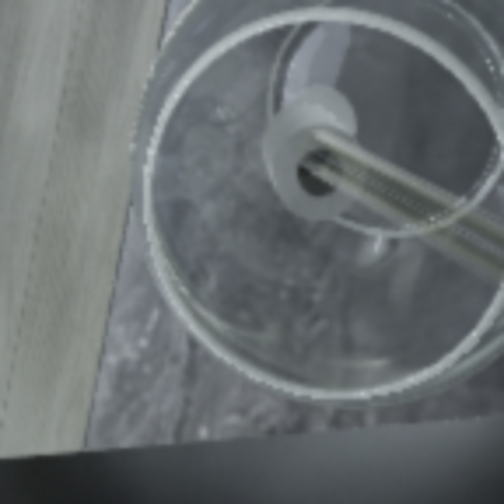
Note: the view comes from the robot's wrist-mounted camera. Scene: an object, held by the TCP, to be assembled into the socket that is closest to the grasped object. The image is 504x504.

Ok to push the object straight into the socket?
No. Swing the object's tail end 14° left, pivoting on its leading end. Move the object 2 mm right and 7 mm down in the image. Then guide it straight in.
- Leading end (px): [317, 150]
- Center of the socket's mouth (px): [320, 172]
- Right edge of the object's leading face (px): [335, 149]
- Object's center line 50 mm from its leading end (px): [405, 200]
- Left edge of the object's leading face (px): [298, 152]

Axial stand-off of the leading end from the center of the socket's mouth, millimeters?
Hard to tell from nearly end-on: roughly 2 to 30 mm. A side view would settle it.
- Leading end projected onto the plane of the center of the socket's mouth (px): [312, 144]
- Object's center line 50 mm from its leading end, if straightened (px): [349, 197]
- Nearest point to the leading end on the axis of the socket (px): [325, 179]
